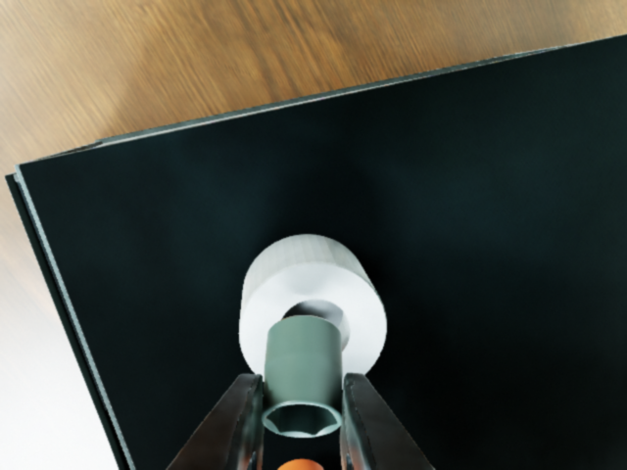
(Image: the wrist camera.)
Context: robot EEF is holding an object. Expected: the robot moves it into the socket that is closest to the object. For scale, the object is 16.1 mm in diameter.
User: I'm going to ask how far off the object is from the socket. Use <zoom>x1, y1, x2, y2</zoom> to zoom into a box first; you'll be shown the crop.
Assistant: <zoom>130, 210, 370, 450</zoom>
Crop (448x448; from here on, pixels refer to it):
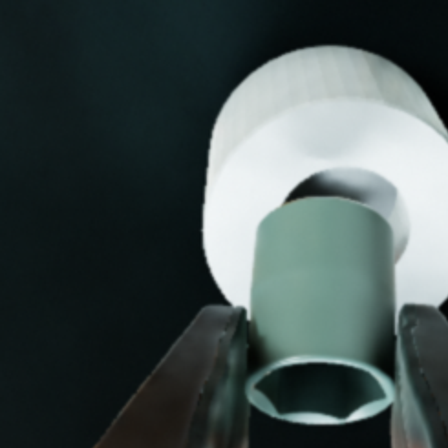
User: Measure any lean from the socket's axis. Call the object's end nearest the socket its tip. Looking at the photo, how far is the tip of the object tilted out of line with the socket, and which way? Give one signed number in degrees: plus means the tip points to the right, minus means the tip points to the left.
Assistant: 11°
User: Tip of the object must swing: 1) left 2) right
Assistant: 1
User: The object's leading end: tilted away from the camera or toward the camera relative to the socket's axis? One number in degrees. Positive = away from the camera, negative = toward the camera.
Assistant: -28
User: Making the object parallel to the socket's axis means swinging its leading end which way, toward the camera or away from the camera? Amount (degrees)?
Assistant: away, 28°
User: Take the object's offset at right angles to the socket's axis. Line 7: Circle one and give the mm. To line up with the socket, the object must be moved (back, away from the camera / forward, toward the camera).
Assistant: Back, away from the camera, 7.5 mm
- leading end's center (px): (325,233)
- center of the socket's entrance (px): (343,229)
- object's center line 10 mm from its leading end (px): (322,312)
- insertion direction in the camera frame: [-0.10, -0.27, 0.96]
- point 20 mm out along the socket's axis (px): (361,312)
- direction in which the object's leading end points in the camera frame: [0.01, -0.71, 0.70]
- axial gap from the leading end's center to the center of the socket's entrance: 14.2 mm
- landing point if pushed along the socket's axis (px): (316,183)
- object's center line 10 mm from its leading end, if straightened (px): (333,278)
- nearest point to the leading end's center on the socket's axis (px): (355,285)
